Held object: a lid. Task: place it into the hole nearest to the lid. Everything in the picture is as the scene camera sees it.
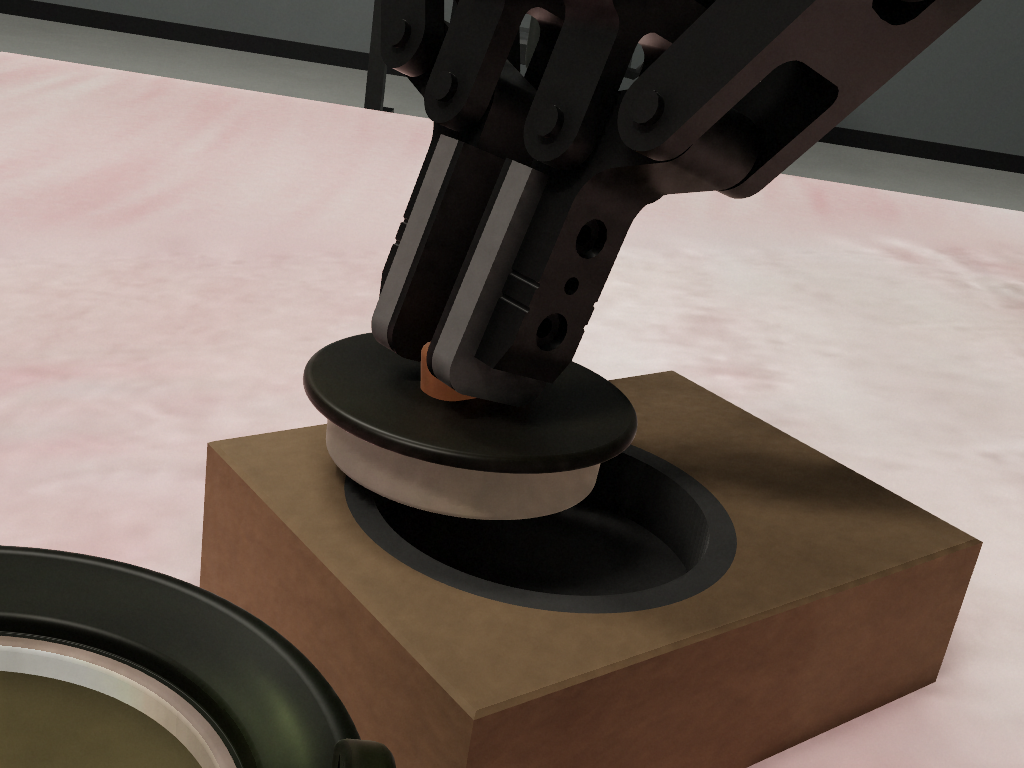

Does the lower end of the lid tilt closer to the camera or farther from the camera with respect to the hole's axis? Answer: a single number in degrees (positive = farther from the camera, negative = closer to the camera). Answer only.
-2
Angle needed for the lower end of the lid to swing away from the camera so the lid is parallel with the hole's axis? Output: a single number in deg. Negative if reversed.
2
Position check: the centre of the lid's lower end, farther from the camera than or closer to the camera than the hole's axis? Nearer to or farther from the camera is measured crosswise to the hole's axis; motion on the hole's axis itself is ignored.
Farther
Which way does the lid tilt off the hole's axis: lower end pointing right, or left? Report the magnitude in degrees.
Left, 1 deg
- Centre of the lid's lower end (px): x=461, y=456
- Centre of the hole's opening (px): x=541, y=501
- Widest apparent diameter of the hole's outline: 341 px
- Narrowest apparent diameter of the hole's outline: 158 px
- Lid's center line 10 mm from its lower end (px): x=470, y=405
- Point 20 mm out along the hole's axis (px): x=559, y=398
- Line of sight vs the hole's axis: 63 deg
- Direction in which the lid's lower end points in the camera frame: [-0.16, 0.92, 0.35]
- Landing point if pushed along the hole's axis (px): x=459, y=473
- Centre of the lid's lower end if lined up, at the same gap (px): x=544, y=483
